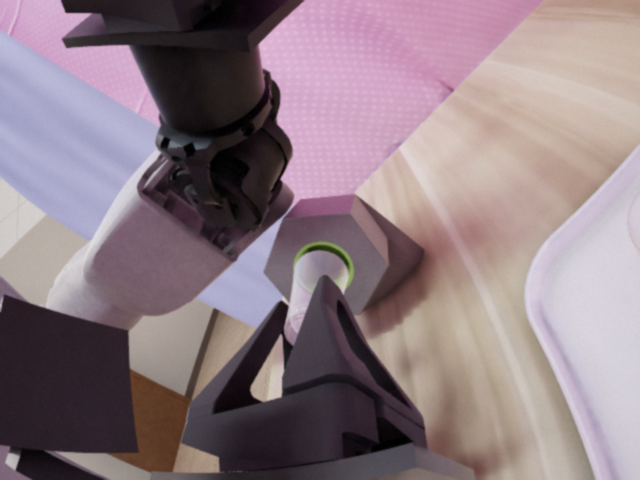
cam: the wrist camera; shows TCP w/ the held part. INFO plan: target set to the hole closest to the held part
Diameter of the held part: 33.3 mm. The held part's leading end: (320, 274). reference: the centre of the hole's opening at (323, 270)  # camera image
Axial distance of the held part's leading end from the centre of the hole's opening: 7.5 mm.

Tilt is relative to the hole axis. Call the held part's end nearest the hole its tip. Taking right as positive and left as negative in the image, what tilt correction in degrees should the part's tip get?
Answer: 4°

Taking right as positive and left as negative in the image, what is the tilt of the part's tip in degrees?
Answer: -4°
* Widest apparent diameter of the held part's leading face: 55 px
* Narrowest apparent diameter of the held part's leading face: 46 px
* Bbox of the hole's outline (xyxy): [296, 245, 349, 293]
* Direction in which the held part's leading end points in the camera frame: [0.11, -0.43, 0.90]
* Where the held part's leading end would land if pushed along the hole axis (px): (322, 269)
